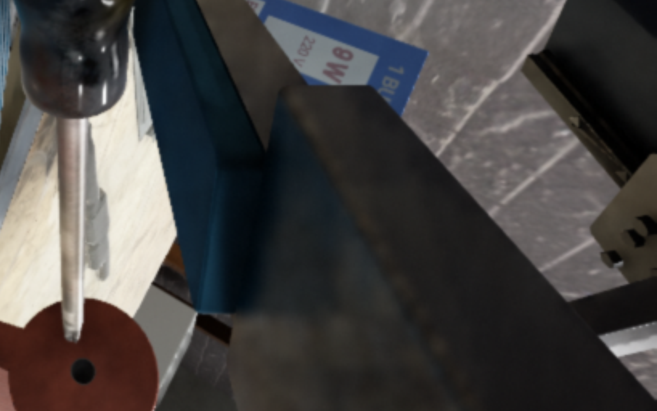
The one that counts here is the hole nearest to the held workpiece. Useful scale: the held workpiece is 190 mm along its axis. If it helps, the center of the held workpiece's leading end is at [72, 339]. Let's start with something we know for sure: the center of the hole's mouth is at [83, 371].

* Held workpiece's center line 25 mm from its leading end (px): [73, 297]
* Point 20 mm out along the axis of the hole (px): [82, 346]
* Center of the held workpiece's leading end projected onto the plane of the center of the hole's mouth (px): [73, 351]
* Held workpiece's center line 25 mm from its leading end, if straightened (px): [71, 302]
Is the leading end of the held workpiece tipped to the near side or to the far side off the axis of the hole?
Near side
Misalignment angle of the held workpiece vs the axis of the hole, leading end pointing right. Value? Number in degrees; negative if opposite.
-1
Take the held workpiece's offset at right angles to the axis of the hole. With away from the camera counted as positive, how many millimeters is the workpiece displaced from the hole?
5 mm
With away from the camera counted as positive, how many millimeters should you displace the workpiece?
-5 mm
